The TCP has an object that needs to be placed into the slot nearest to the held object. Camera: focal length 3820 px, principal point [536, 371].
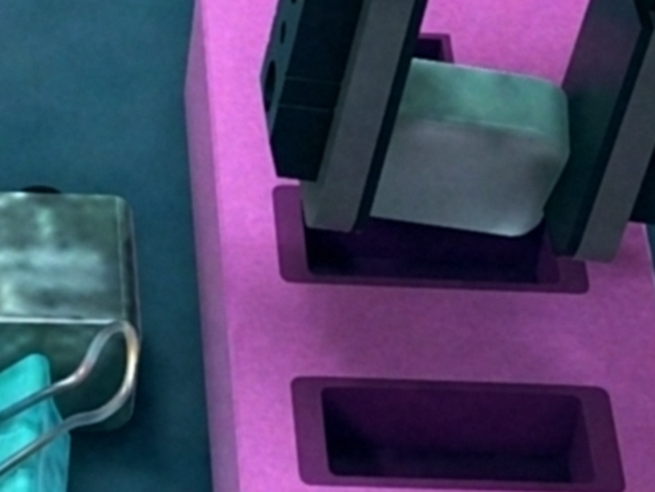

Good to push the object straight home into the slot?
Not yet. Swing the object's tail end 8 degrees left and 11 degrees farther from the camera, pivoting on its lower end. Roll it 2 degrees counterclockwise, as seen from its tail end. Move the object 4.4 mm closer to the camera. Then push it straight in.

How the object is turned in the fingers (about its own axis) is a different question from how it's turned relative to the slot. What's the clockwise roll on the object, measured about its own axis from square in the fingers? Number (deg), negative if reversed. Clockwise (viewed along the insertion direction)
2

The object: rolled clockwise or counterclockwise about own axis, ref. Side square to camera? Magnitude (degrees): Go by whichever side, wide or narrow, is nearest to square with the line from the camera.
19 degrees counterclockwise

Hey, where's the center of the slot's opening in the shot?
[430, 238]

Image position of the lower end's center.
[433, 195]

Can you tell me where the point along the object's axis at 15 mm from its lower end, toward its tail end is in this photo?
[462, 125]

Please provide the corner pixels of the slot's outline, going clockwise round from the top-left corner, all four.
[299, 193], [547, 204], [561, 284], [308, 274]

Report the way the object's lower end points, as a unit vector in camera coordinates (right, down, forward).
[-0.27, 0.55, 0.79]

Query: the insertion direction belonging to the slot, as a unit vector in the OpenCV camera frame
[-0.15, 0.73, 0.67]

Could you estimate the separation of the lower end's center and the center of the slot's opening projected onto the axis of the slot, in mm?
3.6

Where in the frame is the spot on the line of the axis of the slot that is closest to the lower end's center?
[433, 217]

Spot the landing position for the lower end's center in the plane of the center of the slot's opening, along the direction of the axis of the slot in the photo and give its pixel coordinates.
[429, 216]

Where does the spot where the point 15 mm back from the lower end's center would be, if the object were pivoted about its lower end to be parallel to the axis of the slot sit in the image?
[449, 105]
